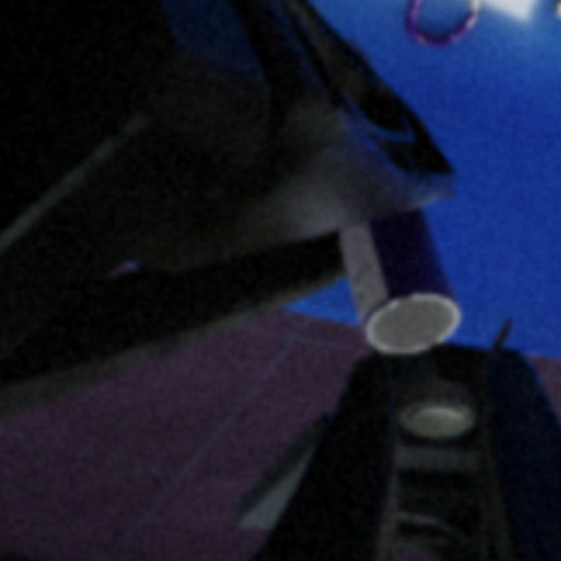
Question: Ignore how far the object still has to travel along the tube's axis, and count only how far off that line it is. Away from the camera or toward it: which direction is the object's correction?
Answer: Away from the camera.

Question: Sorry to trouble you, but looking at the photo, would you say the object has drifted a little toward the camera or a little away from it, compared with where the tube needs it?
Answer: toward

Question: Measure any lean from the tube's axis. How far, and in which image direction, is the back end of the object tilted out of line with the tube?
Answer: 14.0° to the left

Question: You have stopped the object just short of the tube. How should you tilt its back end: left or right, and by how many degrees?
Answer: Right, 14.0°

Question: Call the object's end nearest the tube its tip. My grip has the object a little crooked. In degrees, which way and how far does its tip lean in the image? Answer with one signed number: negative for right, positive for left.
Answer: -14.0°
